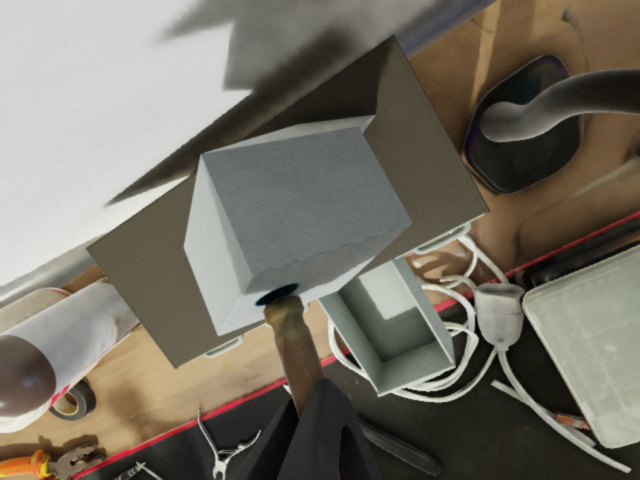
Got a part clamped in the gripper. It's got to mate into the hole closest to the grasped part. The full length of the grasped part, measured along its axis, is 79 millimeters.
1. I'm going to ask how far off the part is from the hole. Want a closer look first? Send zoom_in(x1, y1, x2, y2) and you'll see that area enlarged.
zoom_in(200, 240, 370, 410)
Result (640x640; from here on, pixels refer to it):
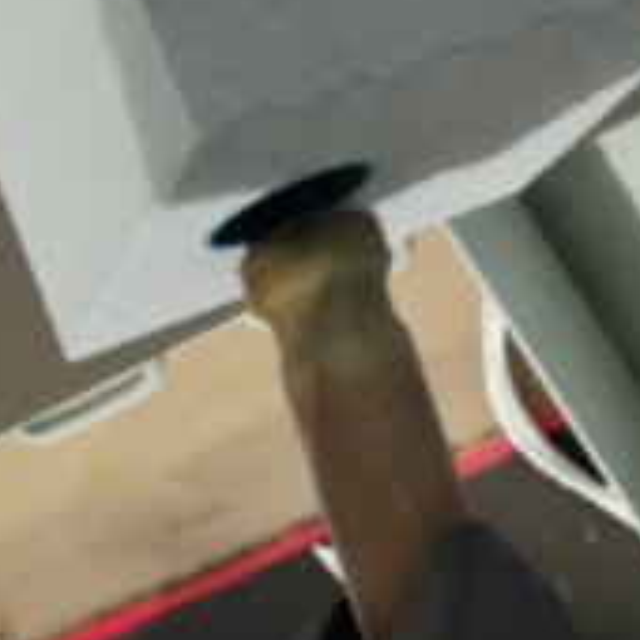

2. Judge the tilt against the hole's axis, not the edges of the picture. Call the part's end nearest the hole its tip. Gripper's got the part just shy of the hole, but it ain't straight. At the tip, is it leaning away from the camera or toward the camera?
Away

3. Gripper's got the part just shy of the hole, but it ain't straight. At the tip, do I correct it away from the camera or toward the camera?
Toward

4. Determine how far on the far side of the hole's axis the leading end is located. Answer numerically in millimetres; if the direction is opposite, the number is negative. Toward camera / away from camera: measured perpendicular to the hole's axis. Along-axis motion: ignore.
9

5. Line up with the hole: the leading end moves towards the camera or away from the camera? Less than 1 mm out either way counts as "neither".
towards

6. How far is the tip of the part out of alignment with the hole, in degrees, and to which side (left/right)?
3 degrees, right

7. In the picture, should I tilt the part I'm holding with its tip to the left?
Yes

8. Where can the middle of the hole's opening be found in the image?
(289, 206)

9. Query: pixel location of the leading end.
(304, 235)

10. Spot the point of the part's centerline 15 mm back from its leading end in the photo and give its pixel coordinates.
(361, 385)

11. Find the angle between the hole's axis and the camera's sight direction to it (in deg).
78 deg

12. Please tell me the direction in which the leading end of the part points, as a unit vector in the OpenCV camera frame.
[-0.37, -0.83, 0.41]

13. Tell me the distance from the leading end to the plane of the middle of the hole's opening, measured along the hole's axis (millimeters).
1 mm

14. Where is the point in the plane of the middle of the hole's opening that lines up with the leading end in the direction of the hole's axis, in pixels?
(299, 224)
